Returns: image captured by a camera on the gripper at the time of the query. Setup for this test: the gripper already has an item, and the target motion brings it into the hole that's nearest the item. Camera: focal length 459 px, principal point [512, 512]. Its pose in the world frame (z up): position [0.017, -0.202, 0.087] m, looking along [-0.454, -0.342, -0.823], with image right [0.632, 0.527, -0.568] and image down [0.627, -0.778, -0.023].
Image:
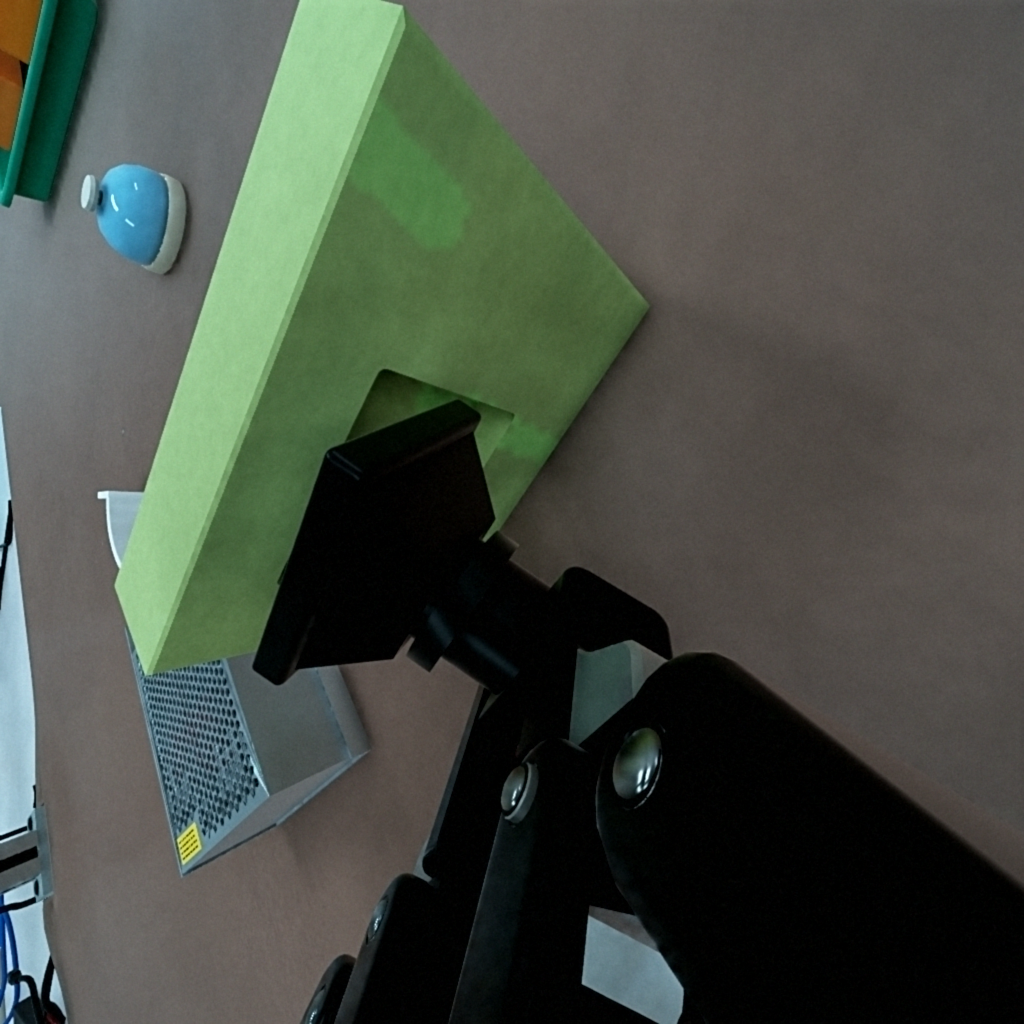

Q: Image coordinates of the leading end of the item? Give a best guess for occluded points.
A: [357, 525]

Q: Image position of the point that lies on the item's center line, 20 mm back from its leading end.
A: [441, 585]

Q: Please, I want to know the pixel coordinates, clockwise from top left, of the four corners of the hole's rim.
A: [380, 366], [516, 414], [419, 569], [274, 586]

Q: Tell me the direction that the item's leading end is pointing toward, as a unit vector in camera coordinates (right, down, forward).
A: [-0.82, -0.57, 0.06]

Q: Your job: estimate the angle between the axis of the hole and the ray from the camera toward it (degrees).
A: 52

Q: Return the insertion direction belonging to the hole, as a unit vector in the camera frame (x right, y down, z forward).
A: [-0.63, -0.63, 0.45]

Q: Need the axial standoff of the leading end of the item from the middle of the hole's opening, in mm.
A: 13.3

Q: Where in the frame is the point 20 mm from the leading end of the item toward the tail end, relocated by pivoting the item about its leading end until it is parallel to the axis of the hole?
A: [412, 599]

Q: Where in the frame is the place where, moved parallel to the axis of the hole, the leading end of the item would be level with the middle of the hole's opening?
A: [326, 483]

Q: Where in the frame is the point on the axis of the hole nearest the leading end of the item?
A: [435, 528]

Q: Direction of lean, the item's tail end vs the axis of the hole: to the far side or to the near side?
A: far side

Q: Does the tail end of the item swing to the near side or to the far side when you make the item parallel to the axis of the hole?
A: near side

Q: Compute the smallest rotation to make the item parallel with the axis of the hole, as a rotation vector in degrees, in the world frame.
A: [0, -25, 0]

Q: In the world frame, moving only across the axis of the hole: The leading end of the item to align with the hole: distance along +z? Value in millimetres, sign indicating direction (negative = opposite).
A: -21.9

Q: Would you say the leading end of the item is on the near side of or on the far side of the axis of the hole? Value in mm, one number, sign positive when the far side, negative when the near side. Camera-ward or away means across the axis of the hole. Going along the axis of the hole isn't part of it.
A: -18.3

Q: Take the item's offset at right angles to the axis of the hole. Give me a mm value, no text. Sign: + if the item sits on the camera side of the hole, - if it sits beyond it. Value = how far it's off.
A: 18.3

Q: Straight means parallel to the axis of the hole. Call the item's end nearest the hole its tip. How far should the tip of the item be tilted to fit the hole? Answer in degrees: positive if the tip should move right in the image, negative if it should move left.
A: +15°

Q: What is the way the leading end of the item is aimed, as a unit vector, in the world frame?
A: [-0.90, 0.00, 0.43]

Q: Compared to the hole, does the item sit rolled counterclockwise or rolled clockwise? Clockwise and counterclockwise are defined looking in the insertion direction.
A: counterclockwise
